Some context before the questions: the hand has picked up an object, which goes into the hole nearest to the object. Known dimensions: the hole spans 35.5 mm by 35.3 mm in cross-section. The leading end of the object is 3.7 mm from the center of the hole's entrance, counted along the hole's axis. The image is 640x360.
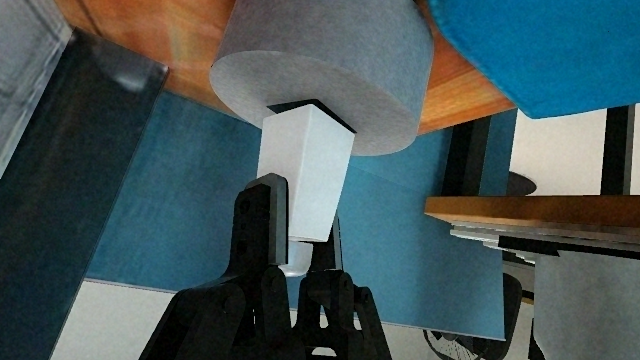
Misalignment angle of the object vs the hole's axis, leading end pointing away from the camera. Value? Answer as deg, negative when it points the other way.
4
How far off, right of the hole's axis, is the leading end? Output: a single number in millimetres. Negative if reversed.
-0.5
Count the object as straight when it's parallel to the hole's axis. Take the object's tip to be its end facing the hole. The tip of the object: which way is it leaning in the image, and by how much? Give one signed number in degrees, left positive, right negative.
5°
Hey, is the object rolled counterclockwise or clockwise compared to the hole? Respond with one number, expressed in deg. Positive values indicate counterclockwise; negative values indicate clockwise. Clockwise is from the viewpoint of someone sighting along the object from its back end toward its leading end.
2
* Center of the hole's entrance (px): [312, 119]
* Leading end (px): [309, 125]
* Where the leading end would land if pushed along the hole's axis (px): [311, 119]
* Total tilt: 7°
